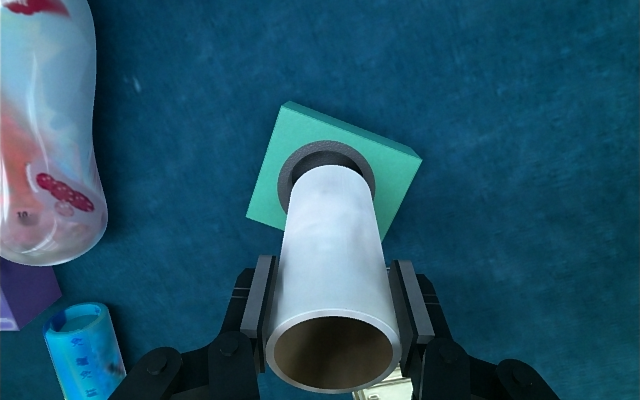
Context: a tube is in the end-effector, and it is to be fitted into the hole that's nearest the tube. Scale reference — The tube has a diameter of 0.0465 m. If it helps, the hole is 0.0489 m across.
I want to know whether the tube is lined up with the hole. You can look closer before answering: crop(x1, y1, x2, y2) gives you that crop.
crop(140, 60, 450, 370)
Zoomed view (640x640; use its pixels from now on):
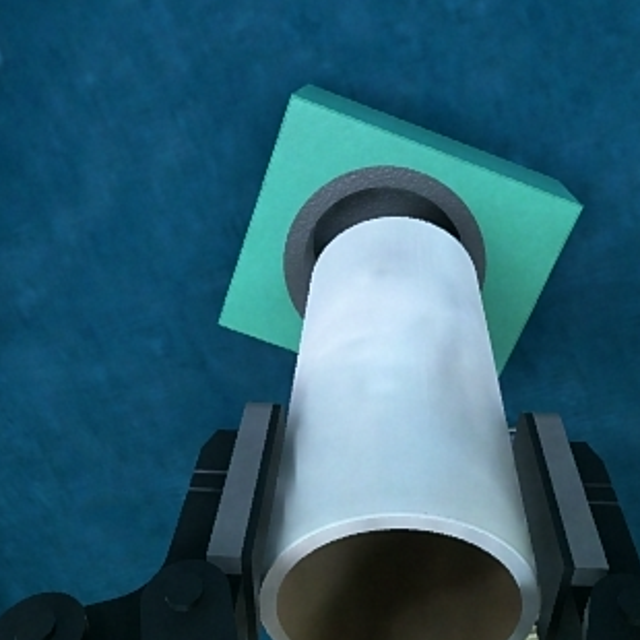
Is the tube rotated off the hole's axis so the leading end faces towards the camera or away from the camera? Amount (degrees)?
Towards, 12°
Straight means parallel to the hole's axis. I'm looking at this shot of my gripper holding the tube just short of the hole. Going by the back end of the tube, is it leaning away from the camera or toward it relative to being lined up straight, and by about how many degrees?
Away from the camera, 12°
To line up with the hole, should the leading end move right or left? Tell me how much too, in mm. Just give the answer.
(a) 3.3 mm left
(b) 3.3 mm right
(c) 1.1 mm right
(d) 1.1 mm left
a
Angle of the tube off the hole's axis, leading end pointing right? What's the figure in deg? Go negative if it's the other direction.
-2
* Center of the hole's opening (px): (384, 267)
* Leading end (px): (393, 292)
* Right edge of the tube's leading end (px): (477, 296)
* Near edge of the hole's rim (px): (389, 186)
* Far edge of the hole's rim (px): (379, 342)
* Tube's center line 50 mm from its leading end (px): (395, 416)
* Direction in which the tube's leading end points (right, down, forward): [0.02, -0.53, 0.85]
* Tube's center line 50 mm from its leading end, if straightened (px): (389, 375)
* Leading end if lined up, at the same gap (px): (382, 287)
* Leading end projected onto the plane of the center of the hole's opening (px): (394, 272)
